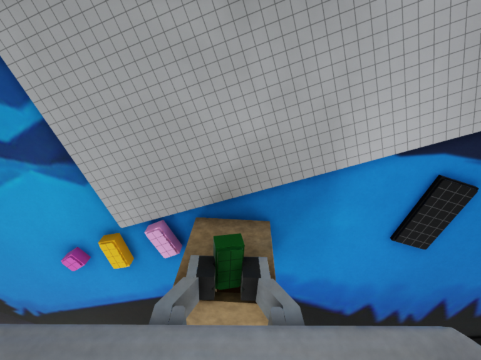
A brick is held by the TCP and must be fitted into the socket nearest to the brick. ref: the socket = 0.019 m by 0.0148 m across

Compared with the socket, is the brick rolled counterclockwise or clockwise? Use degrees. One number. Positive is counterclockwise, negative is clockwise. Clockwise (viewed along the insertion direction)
15
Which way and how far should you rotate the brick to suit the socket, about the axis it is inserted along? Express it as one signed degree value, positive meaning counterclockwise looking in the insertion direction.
-15°
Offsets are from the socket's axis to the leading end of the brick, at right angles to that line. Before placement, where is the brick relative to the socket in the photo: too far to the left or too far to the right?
It's too far to the left.
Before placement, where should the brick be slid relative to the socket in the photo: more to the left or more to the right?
It should be slid more to the right.
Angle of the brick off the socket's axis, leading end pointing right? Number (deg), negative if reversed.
-1
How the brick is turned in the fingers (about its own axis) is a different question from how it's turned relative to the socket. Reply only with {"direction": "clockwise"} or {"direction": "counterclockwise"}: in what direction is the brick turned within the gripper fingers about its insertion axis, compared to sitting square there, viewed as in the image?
{"direction": "counterclockwise"}
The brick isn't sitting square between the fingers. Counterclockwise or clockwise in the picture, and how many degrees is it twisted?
Counterclockwise, 11°
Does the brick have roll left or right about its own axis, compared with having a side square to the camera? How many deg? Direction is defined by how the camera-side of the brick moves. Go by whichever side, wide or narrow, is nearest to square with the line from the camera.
Right, 12 degrees
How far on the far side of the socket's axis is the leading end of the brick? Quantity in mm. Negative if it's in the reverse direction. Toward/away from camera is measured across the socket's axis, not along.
-2.6
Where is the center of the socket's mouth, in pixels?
(230, 282)
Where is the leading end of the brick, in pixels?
(227, 282)
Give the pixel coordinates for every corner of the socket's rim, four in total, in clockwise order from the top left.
(216, 271), (245, 273), (245, 293), (213, 291)
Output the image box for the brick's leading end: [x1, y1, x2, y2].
[213, 272, 241, 291]
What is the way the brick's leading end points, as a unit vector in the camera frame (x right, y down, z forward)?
[-0.05, 0.88, 0.47]
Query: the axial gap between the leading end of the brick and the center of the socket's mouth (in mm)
3.2 mm
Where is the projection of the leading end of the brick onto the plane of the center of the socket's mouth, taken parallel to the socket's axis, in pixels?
(227, 285)
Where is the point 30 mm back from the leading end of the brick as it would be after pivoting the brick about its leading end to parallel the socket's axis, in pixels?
(228, 244)
